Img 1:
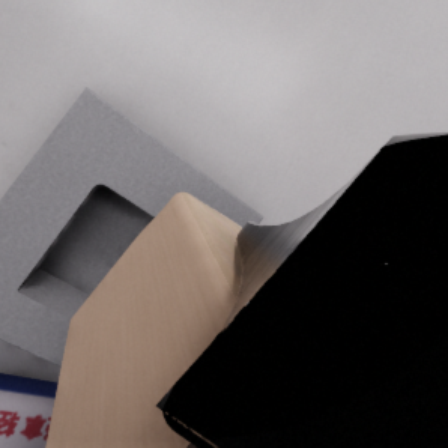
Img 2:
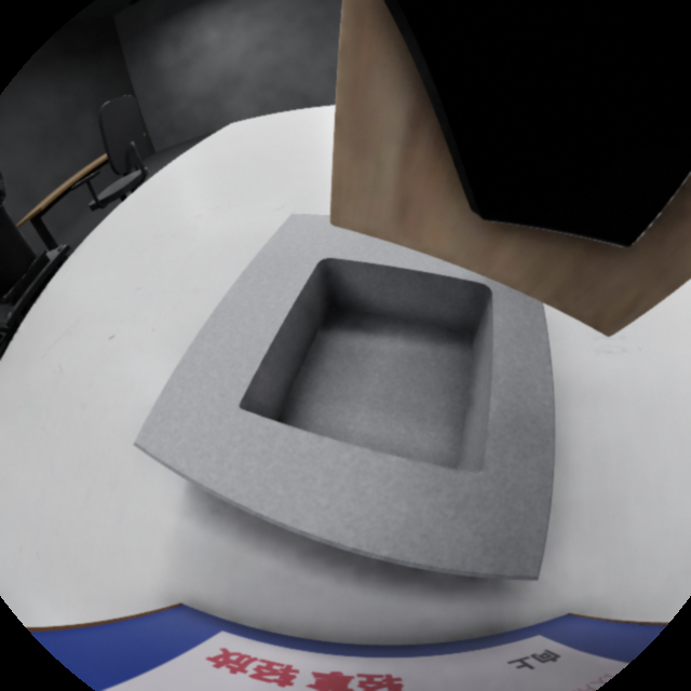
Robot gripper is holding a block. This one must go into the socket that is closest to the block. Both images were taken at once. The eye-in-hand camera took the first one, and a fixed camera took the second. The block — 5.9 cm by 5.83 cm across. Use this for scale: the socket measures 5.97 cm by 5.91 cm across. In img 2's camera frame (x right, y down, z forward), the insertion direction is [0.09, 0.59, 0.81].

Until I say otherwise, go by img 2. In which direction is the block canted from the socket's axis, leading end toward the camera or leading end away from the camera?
Away
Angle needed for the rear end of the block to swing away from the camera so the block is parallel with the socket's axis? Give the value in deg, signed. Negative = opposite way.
9.1
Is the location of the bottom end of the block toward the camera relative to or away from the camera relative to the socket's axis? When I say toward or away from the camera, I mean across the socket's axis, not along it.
Away
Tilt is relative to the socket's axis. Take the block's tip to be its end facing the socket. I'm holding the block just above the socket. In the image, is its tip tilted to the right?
No
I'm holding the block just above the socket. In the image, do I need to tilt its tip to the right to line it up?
Yes
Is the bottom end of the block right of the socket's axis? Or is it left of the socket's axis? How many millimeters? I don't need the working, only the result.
Right, 20.8 mm
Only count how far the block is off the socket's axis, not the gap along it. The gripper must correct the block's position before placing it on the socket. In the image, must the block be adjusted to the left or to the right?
To the left
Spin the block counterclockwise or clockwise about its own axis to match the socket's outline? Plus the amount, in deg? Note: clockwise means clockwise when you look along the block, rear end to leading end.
Counterclockwise, 0.5 deg
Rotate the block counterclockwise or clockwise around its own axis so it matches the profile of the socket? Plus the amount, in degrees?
Counterclockwise, 0.5 deg
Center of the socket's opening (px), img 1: (115, 268)
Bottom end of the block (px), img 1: (189, 285)
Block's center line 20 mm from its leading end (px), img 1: (204, 330)
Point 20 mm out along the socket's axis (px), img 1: (110, 288)
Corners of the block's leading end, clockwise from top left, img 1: (178, 183), (288, 258), (198, 361), (69, 319)
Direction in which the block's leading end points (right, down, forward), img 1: [-0.30, -0.34, 0.89]
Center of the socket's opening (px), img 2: (384, 337)
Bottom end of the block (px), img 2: (492, 191)
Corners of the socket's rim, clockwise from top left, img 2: (321, 256), (491, 285), (481, 473), (237, 407)
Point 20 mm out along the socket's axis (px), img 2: (385, 281)
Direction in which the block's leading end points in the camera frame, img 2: [-0.07, 0.40, 0.91]
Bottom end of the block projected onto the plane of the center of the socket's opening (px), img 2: (466, 296)
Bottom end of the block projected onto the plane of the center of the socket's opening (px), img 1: (178, 252)
